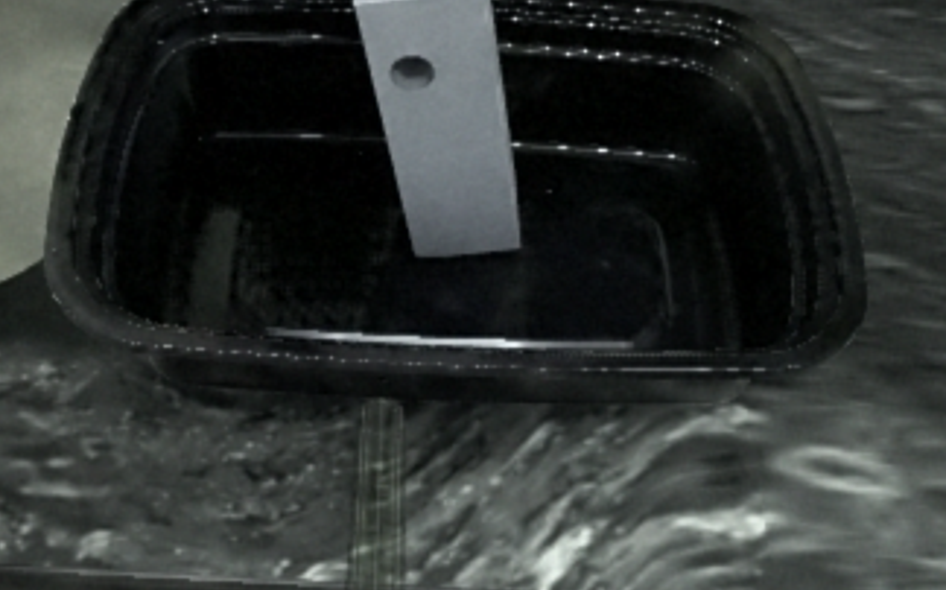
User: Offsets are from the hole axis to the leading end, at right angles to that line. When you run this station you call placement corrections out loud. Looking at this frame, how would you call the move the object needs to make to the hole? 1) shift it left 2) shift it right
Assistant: 2
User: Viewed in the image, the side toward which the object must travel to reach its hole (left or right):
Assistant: Right
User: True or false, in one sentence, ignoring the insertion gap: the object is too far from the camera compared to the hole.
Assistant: False, it is not too far from the camera.
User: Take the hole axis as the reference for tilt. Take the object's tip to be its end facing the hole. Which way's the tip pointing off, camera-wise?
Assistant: Away from the camera.
